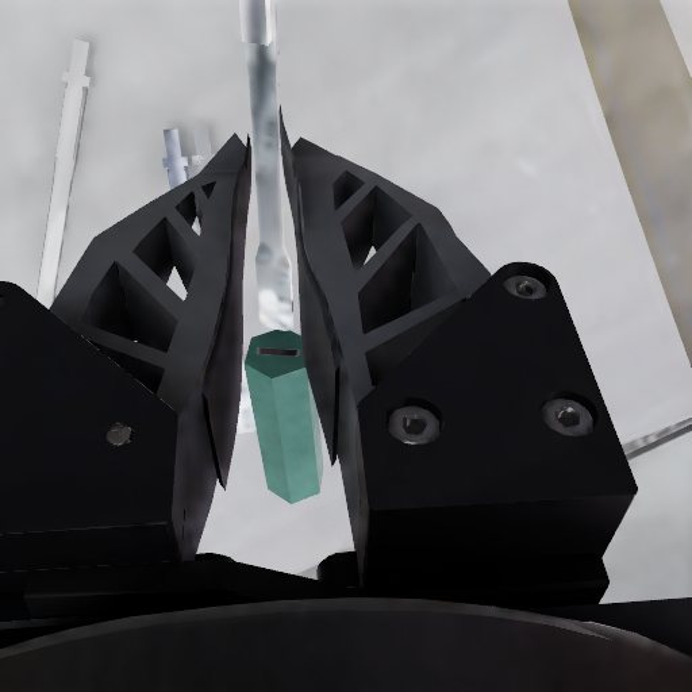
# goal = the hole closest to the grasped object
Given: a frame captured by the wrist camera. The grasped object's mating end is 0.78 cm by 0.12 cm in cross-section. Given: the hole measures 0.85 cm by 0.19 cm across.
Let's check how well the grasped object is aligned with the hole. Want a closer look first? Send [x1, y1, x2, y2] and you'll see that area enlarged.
[170, 220, 320, 370]
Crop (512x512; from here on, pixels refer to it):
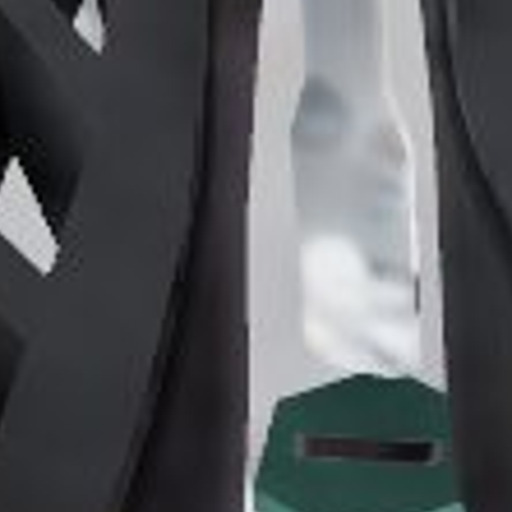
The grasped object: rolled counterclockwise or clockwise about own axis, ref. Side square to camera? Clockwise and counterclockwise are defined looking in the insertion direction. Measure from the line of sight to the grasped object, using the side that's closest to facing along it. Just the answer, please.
Clockwise
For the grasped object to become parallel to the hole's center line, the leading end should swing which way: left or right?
Right
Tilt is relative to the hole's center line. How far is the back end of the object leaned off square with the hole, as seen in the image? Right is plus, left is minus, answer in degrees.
3°
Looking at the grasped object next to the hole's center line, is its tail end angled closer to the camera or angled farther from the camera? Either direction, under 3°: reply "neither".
neither
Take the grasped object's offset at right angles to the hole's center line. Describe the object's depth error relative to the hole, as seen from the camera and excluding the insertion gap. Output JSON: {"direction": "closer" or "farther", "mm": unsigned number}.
{"direction": "farther", "mm": 4.4}
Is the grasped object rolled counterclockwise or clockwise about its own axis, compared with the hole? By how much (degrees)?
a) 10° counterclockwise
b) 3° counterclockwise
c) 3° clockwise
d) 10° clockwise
d
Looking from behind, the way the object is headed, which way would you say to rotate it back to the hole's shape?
Counterclockwise.
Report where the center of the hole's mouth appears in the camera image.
(367, 449)
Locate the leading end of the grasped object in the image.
(362, 368)
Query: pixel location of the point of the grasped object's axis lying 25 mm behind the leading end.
(345, 64)
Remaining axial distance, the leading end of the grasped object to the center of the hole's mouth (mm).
3.1 mm
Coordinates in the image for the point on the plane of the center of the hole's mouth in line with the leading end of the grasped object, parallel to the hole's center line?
(367, 401)
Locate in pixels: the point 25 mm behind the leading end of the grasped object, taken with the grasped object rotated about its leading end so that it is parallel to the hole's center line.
(321, 71)
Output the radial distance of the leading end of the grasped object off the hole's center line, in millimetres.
4.4 mm
